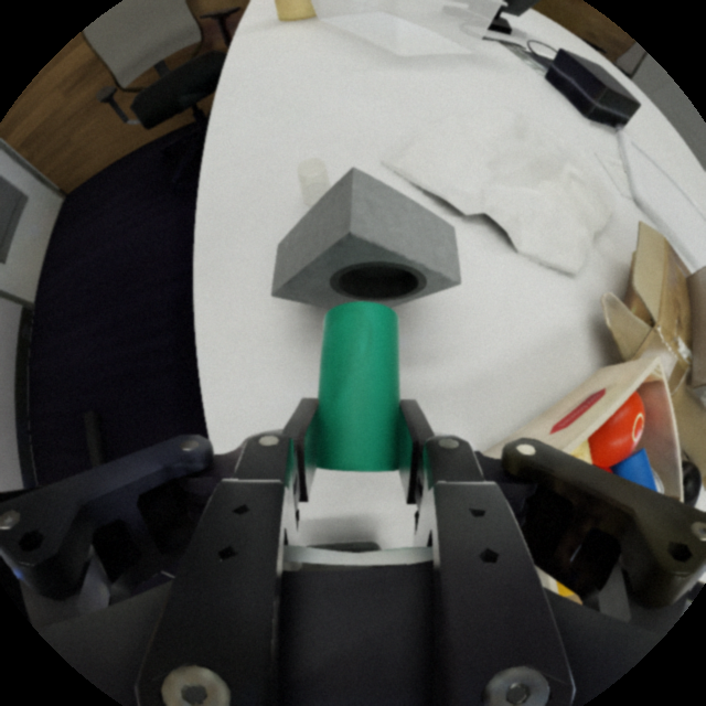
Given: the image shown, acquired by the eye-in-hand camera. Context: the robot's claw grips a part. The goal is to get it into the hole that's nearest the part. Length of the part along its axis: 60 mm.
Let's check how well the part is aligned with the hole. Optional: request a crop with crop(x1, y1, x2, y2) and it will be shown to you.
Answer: crop(140, 160, 490, 510)
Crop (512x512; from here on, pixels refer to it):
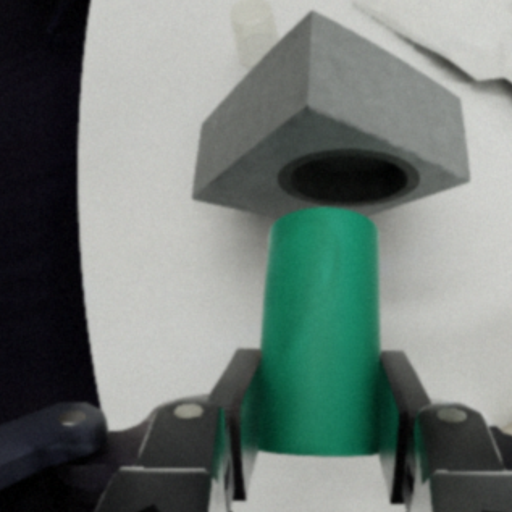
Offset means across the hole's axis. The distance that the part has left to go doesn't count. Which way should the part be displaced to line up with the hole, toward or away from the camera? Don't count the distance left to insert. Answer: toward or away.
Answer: away
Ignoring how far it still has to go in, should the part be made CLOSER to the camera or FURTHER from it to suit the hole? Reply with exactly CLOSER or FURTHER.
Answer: FURTHER
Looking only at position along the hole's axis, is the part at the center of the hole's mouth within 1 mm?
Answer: No
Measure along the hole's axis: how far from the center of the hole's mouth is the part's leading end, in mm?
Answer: 18 mm
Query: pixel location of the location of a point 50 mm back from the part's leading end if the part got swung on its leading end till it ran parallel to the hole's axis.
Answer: (319, 412)
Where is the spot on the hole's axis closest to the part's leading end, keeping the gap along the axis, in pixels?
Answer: (347, 239)
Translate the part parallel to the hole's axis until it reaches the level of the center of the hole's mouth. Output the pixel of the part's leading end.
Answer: (325, 173)
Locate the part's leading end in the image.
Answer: (324, 233)
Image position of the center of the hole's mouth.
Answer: (348, 182)
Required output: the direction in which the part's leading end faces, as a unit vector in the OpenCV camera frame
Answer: [0.03, -0.94, 0.35]
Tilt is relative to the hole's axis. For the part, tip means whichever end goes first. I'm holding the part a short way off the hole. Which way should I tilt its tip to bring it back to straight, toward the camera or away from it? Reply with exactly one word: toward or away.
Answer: toward
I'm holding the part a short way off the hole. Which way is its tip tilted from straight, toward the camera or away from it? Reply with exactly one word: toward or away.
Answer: away
